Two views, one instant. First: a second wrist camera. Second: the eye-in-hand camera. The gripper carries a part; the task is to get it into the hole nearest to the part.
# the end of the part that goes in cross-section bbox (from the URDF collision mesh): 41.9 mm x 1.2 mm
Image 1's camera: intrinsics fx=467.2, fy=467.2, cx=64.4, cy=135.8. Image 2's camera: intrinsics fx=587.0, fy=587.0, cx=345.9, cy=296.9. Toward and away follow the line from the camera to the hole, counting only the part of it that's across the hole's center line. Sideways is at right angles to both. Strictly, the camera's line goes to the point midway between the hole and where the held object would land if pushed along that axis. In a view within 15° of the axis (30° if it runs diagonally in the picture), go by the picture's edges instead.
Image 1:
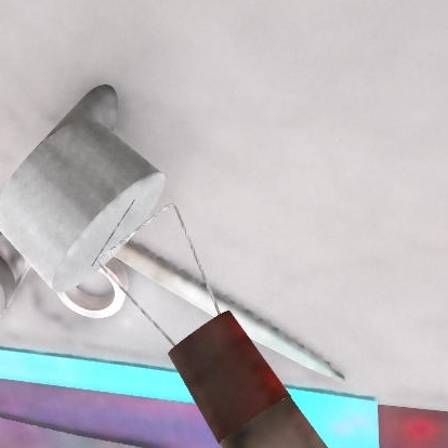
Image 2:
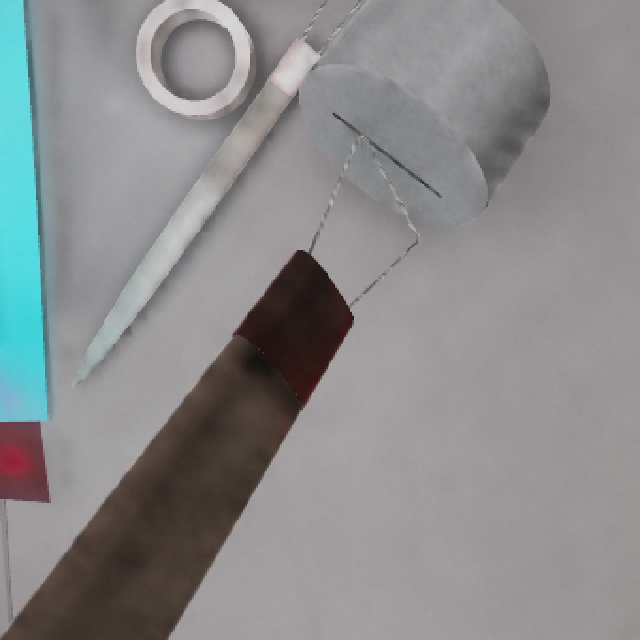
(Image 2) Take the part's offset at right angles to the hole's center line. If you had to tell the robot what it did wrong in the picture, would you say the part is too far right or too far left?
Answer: I'd say it's too far right.
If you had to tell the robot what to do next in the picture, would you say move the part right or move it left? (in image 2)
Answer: I'd say move it left.
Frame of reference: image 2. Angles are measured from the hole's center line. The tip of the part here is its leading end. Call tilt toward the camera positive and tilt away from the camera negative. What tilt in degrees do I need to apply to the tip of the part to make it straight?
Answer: +23°
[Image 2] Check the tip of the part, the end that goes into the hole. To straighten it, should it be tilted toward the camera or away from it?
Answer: Toward the camera
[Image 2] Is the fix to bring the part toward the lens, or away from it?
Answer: Toward the lens, 3.3 mm.
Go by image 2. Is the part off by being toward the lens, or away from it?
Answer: Away from the lens, 3.3 mm.
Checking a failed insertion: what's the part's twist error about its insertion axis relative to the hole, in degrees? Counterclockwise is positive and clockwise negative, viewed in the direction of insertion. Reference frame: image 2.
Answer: -30°
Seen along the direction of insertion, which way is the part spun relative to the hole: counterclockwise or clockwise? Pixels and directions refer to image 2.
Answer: It's spun clockwise.
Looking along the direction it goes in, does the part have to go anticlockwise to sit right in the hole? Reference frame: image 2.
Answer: Yes
